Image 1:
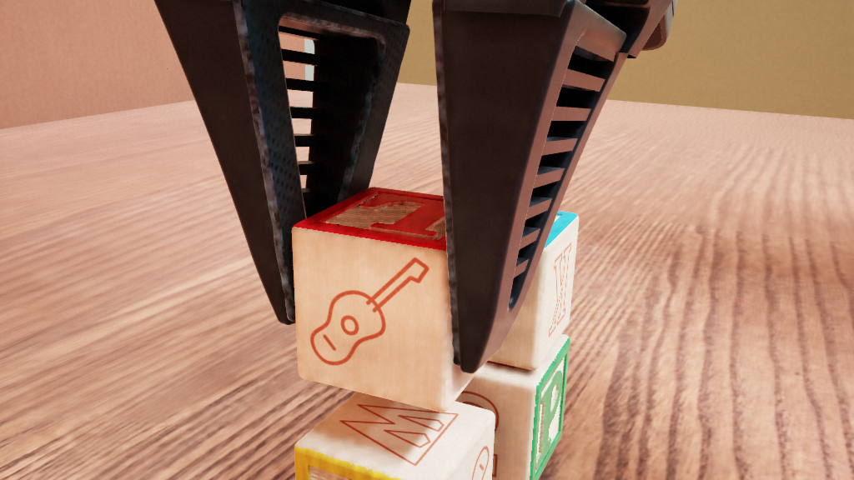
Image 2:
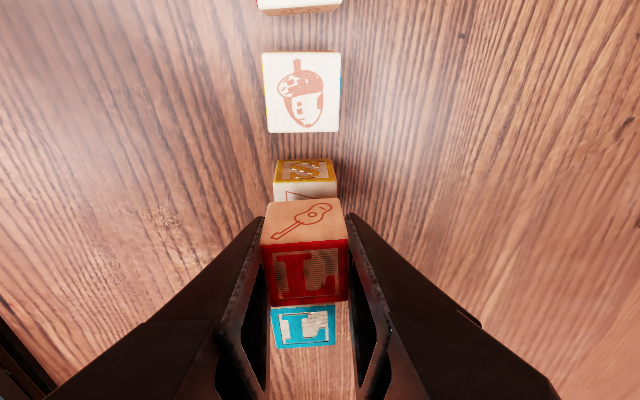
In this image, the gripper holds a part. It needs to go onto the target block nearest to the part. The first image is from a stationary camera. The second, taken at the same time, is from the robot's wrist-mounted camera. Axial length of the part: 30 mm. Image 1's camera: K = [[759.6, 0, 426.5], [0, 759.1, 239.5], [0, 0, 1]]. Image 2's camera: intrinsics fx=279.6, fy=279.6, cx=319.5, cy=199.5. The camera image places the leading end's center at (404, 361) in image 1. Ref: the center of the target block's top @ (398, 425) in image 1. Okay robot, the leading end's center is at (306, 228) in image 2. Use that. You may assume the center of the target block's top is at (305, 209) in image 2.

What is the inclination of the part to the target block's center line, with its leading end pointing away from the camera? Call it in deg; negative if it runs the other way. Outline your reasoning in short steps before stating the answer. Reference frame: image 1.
If it were straight, the part would be seen about 63° from end-on
It's seen about 62° from end-on
Its back end leans 63 - 62 = 1° toward the camera, so its leading end points away from the camera
Answer: 1
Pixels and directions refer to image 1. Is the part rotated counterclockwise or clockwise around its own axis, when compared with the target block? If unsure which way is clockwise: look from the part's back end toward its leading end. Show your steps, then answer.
Across its leading end, its midline runs from (336, 346) to (477, 377)
Matched to the target block, that would run from (338, 344) to (475, 379)
So it's rolled about 3° counterclockwise
Answer: Counterclockwise
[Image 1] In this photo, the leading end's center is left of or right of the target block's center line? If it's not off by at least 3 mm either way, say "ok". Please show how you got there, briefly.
Leading end at (404, 361), target block at (398, 425)
Gap along the axis ≈ 13.2 mm
Pushed straight on, it lands at (403, 421)
Its miss has a component of 4.5 px right
Scale that way ≈ 5.09 px/mm
Offset = 4.5 / 5.09 = 0.9 mm
Answer: ok
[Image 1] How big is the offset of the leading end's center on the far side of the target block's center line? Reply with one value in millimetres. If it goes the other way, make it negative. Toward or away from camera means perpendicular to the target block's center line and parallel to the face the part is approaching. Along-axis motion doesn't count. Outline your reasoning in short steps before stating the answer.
Image 1: leading end at (404, 361), target block at (398, 425)
Image 2: leading end at (306, 228), target block at (305, 209)
Let g be the gap along the axis, d the offset away from image 1's camera, and s the offset to the right in image 1
s ≈ 0.9 mm
In image 1 it looks 12.0 mm out along the axis: 0.85 g + 0.53 d = 12.0
In image 2 it looks -0.2 mm across the axis (right is positive): 0.47 d - 0.88 s = -0.2
Solving: g = 13.3 mm, d = 1.3 mm
Answer: 1.3
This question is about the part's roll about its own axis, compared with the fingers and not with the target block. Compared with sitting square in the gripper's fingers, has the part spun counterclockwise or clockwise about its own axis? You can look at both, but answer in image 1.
Counterclockwise
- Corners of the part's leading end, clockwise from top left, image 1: (295, 379), (371, 318), (502, 344), (446, 417)
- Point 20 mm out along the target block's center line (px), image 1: (399, 332)
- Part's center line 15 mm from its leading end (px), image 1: (404, 289)
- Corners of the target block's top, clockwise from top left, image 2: (272, 182), (337, 180), (336, 233), (277, 236)
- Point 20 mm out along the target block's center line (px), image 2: (306, 234)
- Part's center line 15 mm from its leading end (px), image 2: (306, 249)
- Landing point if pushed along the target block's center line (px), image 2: (305, 212)
